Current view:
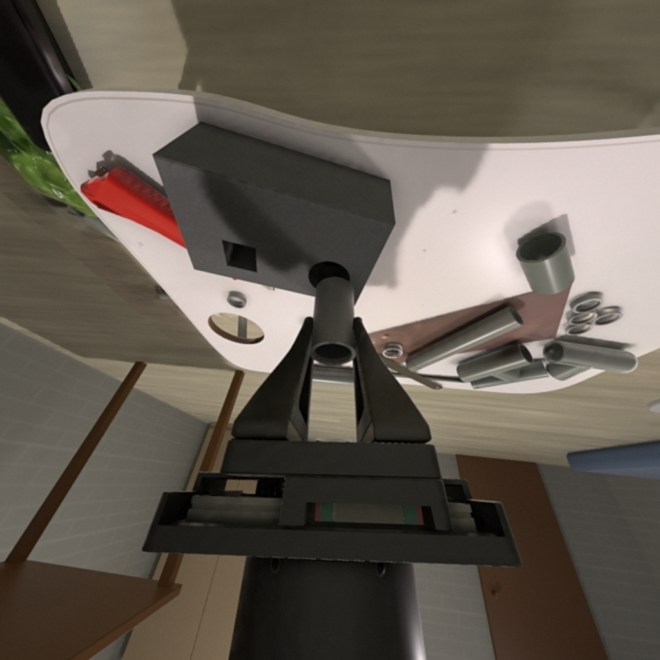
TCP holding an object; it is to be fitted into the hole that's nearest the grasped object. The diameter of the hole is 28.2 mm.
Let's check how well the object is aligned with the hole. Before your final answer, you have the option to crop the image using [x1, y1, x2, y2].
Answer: [240, 240, 380, 380]
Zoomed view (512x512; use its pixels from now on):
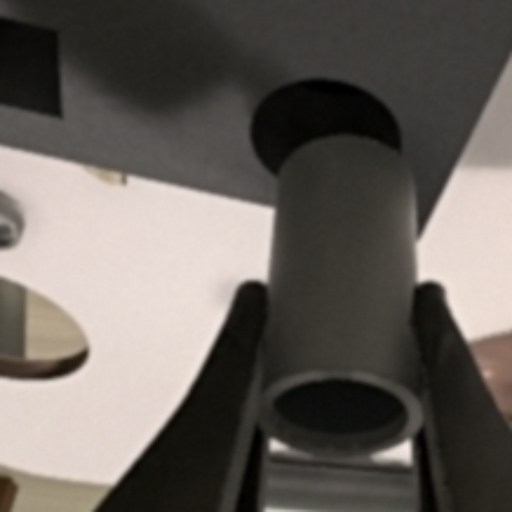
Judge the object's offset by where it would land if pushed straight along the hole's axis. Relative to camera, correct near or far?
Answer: Near
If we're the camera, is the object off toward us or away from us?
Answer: away from us
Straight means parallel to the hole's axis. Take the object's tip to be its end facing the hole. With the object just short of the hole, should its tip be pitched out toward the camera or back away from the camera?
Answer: Out toward the camera
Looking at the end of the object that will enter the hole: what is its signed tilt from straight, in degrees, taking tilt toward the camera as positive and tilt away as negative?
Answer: -3°
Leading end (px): (345, 188)
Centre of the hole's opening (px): (325, 141)
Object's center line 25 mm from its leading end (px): (342, 290)
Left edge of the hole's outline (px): (249, 131)
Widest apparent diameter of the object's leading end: 137 px
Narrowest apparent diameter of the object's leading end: 101 px
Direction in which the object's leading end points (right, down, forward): [0.03, -0.80, 0.60]
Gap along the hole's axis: 4 mm
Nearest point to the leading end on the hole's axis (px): (323, 154)
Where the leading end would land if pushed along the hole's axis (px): (347, 175)
